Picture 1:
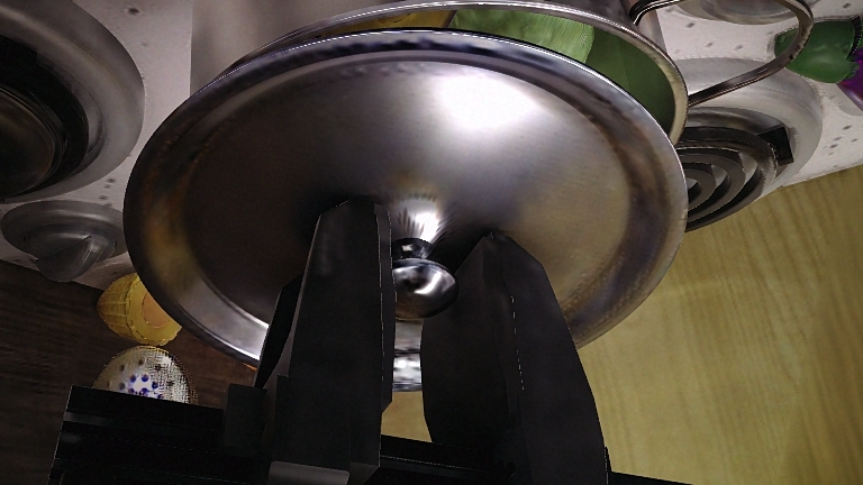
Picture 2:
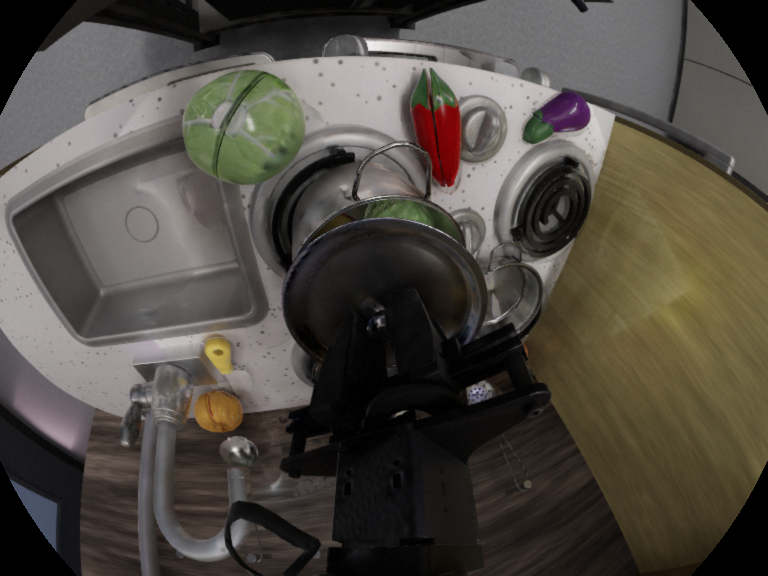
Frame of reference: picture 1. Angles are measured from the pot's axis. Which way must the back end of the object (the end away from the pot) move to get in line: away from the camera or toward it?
Away from the camera
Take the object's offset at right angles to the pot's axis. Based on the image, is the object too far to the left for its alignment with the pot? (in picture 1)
Yes
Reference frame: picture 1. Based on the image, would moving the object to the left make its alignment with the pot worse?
Yes
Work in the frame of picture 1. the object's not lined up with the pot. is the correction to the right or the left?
to the right
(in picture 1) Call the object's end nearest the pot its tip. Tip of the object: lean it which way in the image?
Left
